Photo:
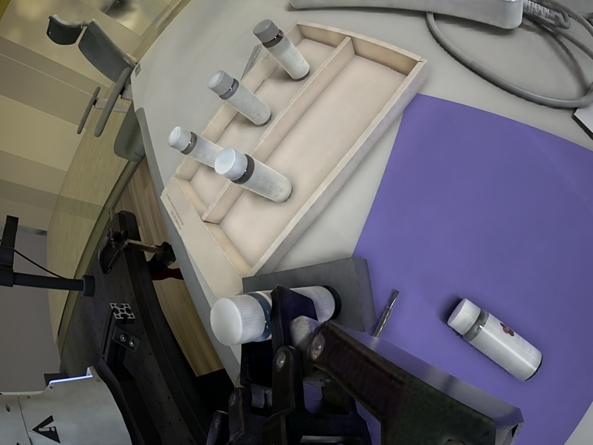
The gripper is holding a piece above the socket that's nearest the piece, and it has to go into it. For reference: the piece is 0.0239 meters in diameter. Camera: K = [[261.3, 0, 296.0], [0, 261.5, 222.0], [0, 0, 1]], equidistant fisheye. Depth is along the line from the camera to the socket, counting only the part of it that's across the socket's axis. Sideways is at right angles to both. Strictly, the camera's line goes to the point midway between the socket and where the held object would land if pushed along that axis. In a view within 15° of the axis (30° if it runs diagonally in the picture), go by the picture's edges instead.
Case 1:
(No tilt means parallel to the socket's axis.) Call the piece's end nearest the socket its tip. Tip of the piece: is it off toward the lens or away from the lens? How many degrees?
Toward the lens, 6°
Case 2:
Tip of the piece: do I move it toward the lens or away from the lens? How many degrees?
Away from the lens, 6°
